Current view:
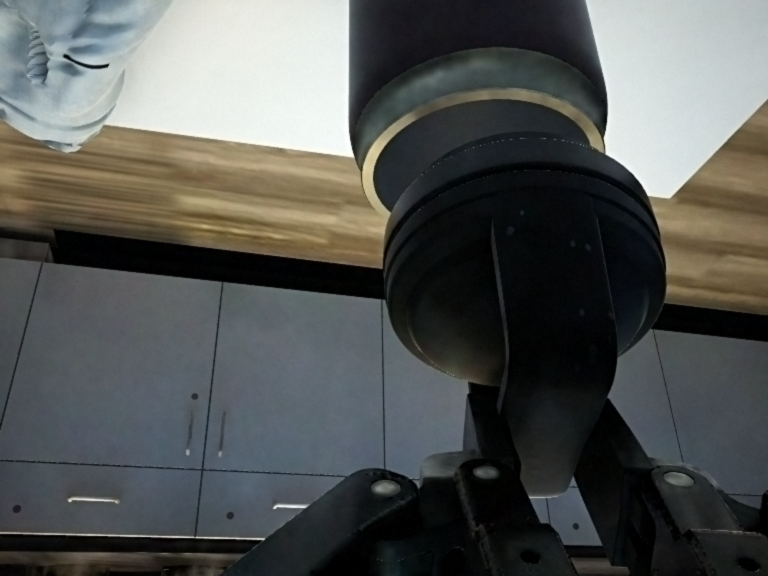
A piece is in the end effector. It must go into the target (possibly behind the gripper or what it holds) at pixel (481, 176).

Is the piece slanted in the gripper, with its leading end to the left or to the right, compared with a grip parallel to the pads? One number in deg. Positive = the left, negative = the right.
0

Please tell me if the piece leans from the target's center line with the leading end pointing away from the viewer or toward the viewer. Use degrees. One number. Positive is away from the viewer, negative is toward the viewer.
13

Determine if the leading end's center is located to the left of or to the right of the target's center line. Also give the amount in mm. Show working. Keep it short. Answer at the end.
Leading end at (512, 227), target at (481, 176)
Gap along the axis ≈ 22.9 mm
Pushed straight in, it lands at (505, 166)
Its miss has a component of 24.9 px to the right
Scale that way ≈ 3.17 px/mm
Offset = 24.9 / 3.17 = 7.9 mm
=> 7.9 mm right

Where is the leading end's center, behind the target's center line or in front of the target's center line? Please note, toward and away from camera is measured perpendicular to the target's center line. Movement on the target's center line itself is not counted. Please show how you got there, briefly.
Leading end at (512, 227), target at (481, 176)
Gap along the axis ≈ 22.9 mm
Pushed straight in, it lands at (505, 166)
Its miss has a component of 6.3 px toward the viewer
Scale that way ≈ 1.92 px/mm
Offset = 6.3 / 1.92 = 3.3 mm
=> in front

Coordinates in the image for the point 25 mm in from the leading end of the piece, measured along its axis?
(520, 289)

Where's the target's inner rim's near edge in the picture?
(470, 100)

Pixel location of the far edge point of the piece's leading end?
(520, 301)

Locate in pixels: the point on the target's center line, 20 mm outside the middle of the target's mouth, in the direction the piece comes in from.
(486, 228)

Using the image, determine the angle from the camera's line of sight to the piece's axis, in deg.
44

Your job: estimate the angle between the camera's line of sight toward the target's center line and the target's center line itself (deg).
53

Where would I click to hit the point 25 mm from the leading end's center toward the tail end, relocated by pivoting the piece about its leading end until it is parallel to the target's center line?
(522, 300)

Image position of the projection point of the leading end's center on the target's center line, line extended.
(487, 236)
